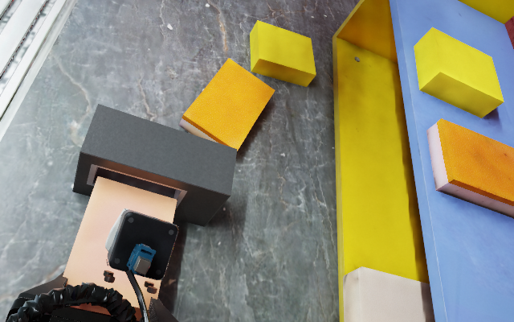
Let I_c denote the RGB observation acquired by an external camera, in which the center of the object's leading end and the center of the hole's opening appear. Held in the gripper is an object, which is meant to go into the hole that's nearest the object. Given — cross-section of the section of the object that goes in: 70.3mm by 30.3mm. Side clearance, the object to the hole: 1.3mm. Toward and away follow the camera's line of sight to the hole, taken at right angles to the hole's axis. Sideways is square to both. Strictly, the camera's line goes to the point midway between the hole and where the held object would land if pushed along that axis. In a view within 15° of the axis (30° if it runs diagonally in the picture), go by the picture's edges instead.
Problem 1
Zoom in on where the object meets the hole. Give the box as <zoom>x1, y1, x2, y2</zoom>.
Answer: <zoom>80, 110, 250, 280</zoom>
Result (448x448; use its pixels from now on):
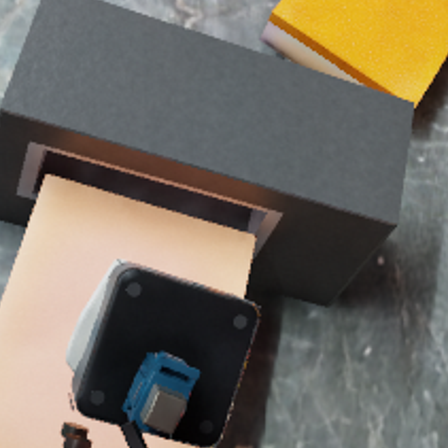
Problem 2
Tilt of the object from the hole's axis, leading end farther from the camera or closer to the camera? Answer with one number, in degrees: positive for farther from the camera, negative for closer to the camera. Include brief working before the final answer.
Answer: If it were straight, the object would be seen about 63° from end-on
It's seen about 59° from end-on
Its rear end leans 63 - 59 = 4° closer to the camera, so its leading end points farther from the camera
Answer: 4
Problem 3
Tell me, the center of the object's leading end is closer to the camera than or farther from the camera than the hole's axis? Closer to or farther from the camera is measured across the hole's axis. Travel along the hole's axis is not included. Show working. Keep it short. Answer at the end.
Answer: Leading end at (144,226), hole at (149,204)
Gap along the axis ≈ 3.4 mm
Pushed straight in, it lands at (146,218)
Its miss has a component of 14.2 px farther from the camera
Scale that way ≈ 1.42 px/mm
Offset = 14.2 / 1.42 = 10.0 mm
Answer: Farther
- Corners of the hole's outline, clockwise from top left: (43,148), (268,212), (242,253), (31,195)
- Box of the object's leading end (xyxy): [32, 172, 256, 274]
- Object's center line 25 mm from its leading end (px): (126,290)
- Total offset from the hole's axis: 10.0 mm
